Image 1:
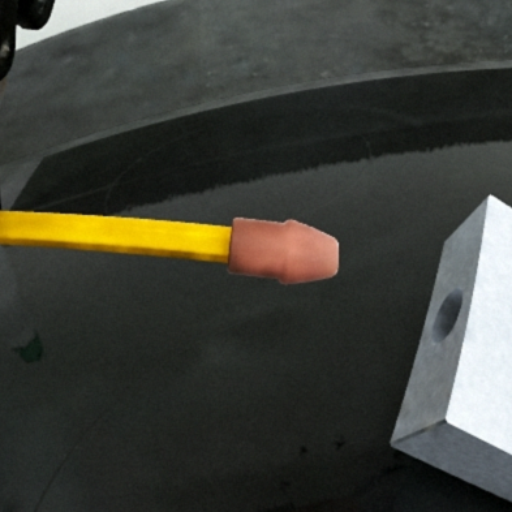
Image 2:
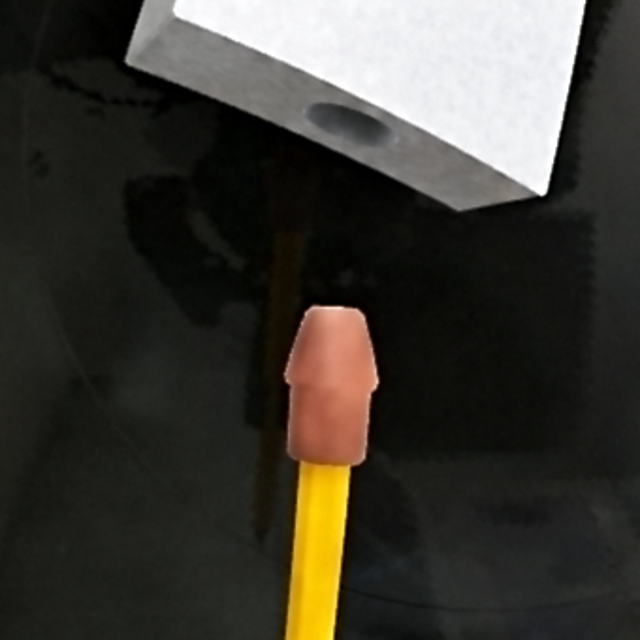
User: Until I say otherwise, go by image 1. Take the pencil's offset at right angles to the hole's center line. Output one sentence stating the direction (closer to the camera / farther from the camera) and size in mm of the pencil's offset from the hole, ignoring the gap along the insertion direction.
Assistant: The pencil is 5.5 mm closer to the camera.

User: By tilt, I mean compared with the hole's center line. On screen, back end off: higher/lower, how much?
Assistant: Lower, 19°
